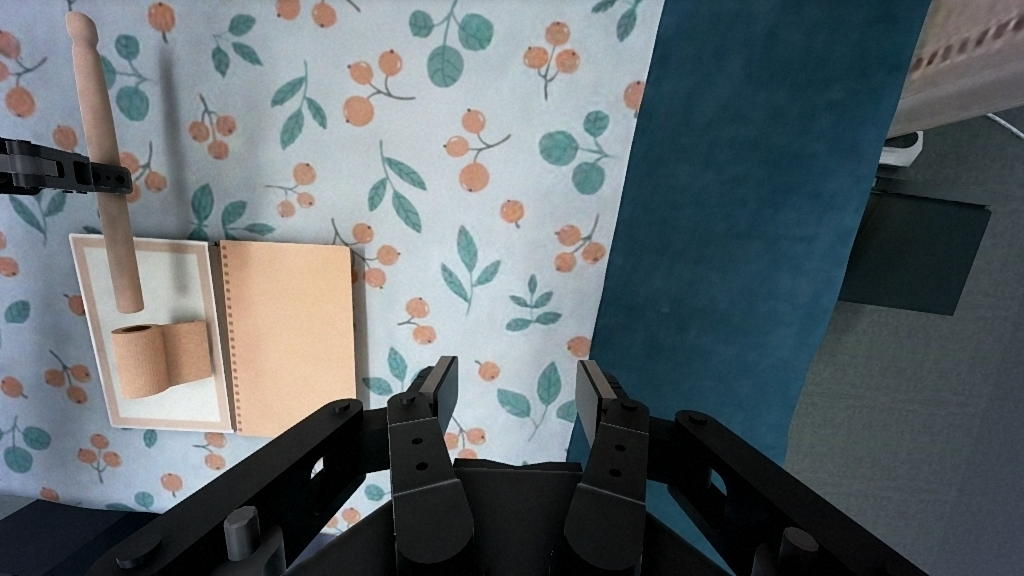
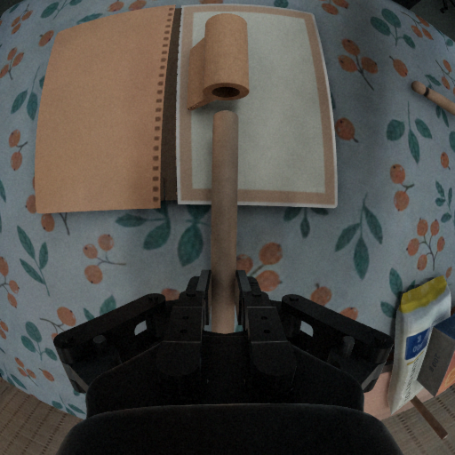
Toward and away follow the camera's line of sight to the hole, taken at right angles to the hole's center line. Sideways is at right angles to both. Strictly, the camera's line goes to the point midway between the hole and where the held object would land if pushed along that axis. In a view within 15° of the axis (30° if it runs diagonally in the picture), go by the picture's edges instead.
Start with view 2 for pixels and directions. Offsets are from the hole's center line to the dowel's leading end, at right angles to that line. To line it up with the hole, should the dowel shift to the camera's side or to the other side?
the other side
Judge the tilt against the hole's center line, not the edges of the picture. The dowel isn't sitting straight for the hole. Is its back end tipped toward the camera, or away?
Toward
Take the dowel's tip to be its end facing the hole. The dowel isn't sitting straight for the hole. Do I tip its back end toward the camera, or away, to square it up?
Away
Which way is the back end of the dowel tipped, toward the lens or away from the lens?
Toward the lens
